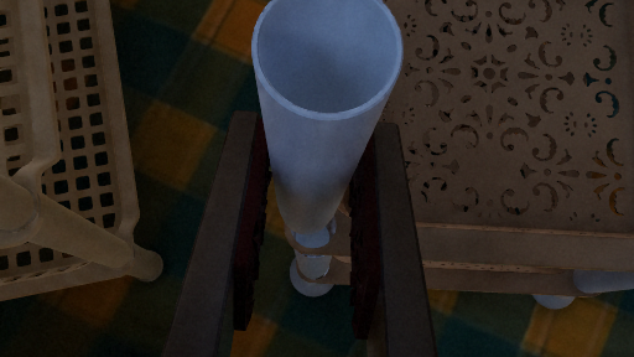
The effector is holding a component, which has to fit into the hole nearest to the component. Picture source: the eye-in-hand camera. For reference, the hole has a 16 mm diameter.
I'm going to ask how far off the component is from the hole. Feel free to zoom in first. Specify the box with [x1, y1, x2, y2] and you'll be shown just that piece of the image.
[240, 140, 390, 290]
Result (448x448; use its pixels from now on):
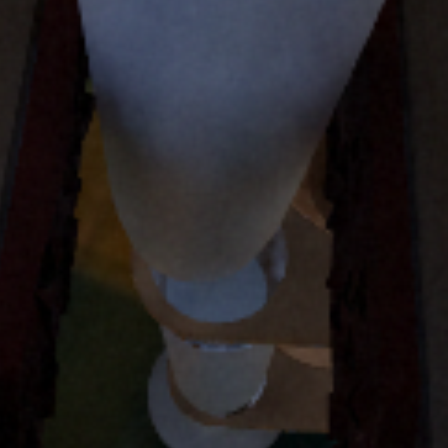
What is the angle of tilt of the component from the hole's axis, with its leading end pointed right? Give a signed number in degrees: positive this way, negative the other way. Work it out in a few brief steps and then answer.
Leading end at (197, 209)
50 mm back along its center line: (211, 104)
If it were straight, that would be at (200, 88)
The difference has a component of 11.6 px right
At about 13.17 px/mm, that's 11.6 / 13.17 = 0.9 mm
Its rear end leans asin(0.9 / 50) = 1° that way, so its leading end points left
Answer: -1
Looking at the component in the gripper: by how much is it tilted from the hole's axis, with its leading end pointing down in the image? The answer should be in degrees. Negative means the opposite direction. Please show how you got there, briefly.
Leading end at (197, 209)
50 mm back along its center line: (211, 104)
If it were straight, that would be at (200, 88)
The difference has a component of 15.5 px down in the image
At about 12.77 px/mm, that's 15.5 / 12.77 = 1.2 mm
Its rear end leans asin(1.2 / 50) = 1° that way, so its leading end points up in the image
Answer: -1
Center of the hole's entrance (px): (218, 254)
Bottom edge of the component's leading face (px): (197, 284)
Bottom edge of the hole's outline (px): (218, 323)
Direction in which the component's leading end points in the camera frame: [-0.04, 0.21, 0.98]
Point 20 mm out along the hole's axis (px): (220, 224)
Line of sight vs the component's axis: 9°
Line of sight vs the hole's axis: 9°
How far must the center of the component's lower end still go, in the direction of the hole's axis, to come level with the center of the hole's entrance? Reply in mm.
Can't tell exactly from nearly end-on: about 19 to 42 mm. A look from the side would settle it.
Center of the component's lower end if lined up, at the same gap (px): (222, 204)
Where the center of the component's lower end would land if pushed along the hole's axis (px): (196, 258)
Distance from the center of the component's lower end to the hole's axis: 2.6 mm
